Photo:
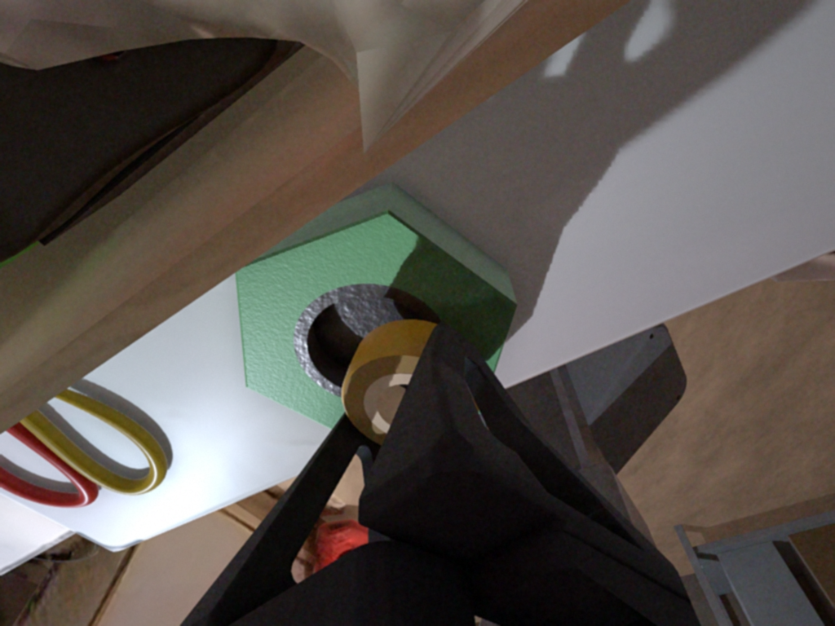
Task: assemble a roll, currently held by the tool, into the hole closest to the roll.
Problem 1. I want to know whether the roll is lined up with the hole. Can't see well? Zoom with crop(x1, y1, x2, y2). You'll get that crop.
crop(230, 180, 640, 590)
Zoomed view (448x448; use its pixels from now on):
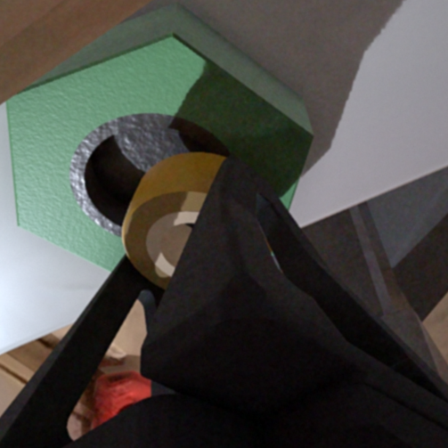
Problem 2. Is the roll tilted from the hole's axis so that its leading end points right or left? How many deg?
8 deg right
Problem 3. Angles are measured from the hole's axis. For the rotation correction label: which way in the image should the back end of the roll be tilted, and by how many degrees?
Right, 8°
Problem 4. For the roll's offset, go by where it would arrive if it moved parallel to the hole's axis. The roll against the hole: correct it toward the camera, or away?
toward the camera
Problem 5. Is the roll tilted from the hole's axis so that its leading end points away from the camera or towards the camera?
Away
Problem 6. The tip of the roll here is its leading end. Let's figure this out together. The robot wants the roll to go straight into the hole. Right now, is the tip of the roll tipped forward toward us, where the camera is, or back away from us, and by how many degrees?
Back away from us, 2 degrees.
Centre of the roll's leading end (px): [204, 207]
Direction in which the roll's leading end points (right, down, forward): [0.14, -0.54, 0.83]
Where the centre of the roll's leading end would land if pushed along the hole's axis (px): [204, 195]
